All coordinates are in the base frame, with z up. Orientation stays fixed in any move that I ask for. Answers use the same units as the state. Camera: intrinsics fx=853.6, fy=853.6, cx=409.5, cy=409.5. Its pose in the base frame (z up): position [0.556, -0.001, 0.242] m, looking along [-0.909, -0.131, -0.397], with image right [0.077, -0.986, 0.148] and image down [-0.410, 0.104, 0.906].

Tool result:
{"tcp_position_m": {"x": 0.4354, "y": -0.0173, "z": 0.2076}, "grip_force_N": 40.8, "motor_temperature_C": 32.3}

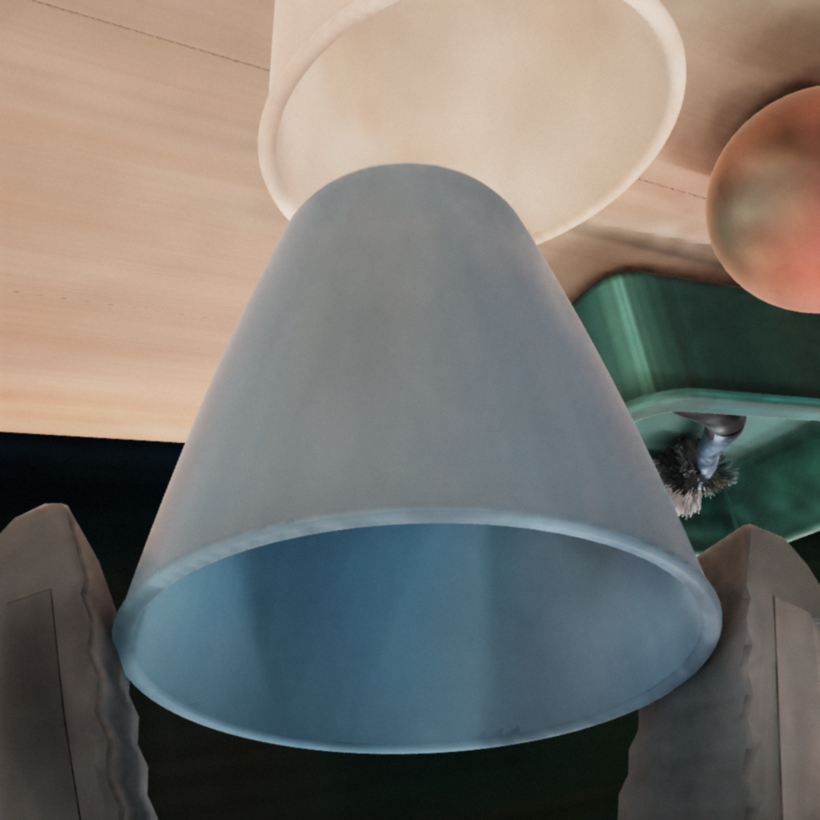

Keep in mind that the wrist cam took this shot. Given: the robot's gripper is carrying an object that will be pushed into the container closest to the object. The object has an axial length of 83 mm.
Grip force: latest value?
40.8 N
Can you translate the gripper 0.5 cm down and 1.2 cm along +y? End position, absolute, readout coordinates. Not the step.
{"x": 0.4354, "y": -0.0053, "z": 0.2026}
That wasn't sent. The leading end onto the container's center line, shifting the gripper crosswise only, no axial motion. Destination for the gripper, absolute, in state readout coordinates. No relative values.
{"x": 0.4365, "y": -0.0356, "z": 0.2076}
